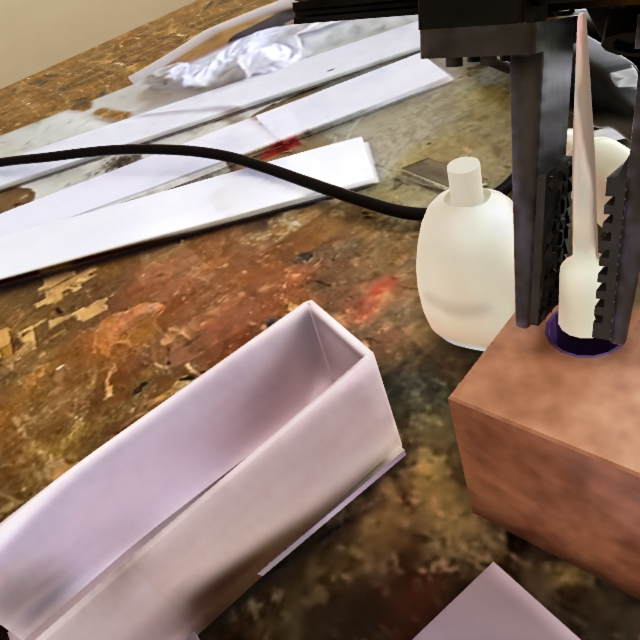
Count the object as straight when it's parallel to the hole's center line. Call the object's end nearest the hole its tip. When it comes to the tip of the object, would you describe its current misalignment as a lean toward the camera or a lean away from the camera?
Toward

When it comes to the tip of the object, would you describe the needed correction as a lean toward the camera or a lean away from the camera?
Away
